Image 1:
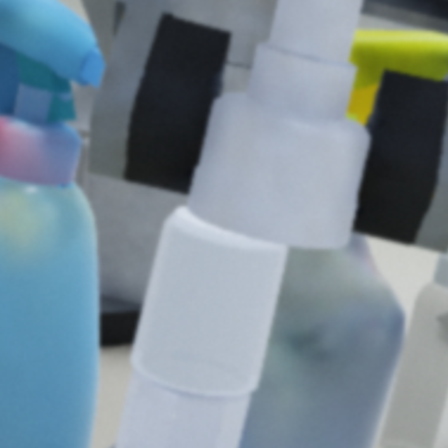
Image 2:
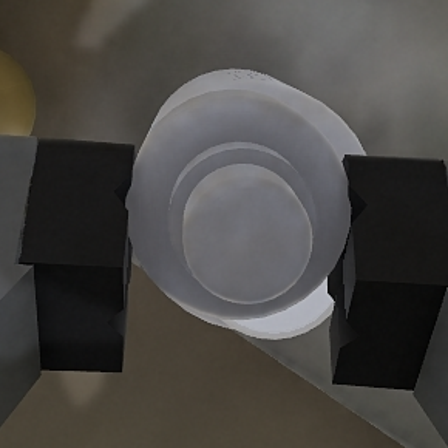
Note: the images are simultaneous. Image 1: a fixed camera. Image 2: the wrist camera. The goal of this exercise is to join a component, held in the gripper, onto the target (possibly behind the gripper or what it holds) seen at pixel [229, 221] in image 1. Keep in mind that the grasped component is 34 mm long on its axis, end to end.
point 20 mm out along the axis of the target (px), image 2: (288, 301)
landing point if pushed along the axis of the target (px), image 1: (263, 243)
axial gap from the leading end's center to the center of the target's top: 2.7 mm
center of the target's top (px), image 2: (274, 265)
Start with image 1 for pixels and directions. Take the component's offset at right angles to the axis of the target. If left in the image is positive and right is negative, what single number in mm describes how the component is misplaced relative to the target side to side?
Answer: -5.1 mm
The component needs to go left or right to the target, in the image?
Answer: Left
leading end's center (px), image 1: (268, 223)
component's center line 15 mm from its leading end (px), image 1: (293, 114)
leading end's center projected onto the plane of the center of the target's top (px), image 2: (232, 187)
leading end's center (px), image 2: (232, 190)
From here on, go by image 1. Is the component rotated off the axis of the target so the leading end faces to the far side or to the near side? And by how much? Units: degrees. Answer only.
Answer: 0 degrees
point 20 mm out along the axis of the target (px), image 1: (262, 82)
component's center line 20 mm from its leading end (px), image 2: (240, 217)
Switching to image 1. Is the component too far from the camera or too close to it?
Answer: Too close to the camera, by 8.2 mm.
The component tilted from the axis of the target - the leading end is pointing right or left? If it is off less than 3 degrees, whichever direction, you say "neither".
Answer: neither
